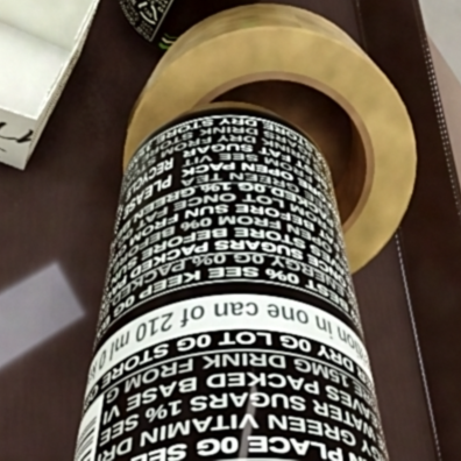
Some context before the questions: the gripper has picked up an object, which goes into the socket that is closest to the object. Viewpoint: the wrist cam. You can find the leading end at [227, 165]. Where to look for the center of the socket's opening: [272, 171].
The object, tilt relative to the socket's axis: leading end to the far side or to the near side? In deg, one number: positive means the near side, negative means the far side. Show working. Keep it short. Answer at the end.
Leading end at [227, 165]
50 mm back along its center line: [230, 327]
If it were straight, that would be at [226, 262]
The difference has a component of 73.2 px to the far side
At about 4.41 px/mm, that's 73.2 / 4.41 = 16.6 mm
Its back end leans asin(16.6 / 50) = 19° that way, so its leading end points to the near side
So: +19
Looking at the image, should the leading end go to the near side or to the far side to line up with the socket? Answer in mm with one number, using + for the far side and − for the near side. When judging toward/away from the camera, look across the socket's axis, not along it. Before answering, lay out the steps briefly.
Leading end at [227, 165], socket at [272, 171]
Gap along the axis ≈ 10.2 mm
Pushed straight in, it lands at [227, 152]
Its miss has a component of 23.4 px to the near side
Scale that way ≈ 3.3 px/mm
Offset = 23.4 / 3.3 = 7.1 mm
So: +7.1
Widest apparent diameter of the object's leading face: 164 px
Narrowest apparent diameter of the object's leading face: 123 px
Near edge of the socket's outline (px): [266, 79]
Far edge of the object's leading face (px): [234, 222]
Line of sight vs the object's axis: 41 degrees
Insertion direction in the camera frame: [-0.08, -0.26, 0.96]
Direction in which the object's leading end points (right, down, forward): [-0.08, -0.57, 0.82]
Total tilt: 19 degrees
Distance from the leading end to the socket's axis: 14.0 mm
